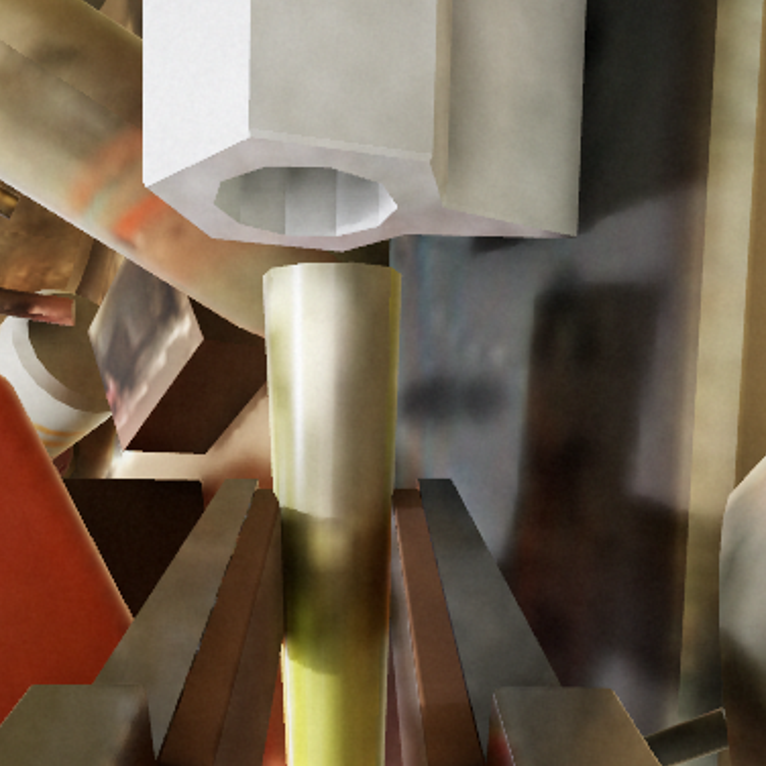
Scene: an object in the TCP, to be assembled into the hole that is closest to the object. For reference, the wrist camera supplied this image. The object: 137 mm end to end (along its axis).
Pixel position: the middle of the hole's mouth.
(305, 205)
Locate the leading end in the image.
(332, 275)
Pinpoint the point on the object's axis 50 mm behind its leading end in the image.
(335, 727)
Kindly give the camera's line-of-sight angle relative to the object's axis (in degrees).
82 deg
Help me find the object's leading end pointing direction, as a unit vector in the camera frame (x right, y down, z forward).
[-0.01, -0.99, -0.17]
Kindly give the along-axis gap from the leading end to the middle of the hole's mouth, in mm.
8 mm
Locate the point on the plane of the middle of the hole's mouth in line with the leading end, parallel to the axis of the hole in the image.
(333, 198)
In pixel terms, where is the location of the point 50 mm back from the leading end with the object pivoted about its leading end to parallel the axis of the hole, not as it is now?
(322, 747)
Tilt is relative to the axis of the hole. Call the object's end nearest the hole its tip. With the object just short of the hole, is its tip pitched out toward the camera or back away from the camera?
Out toward the camera
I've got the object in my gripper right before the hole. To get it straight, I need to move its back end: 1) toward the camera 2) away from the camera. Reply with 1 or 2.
1
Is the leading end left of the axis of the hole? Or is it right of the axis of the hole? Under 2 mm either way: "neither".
right
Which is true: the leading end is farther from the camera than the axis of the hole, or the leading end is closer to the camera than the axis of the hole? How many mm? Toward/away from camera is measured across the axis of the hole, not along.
closer, 2 mm
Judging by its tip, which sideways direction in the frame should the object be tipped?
Right
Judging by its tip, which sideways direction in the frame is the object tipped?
Left
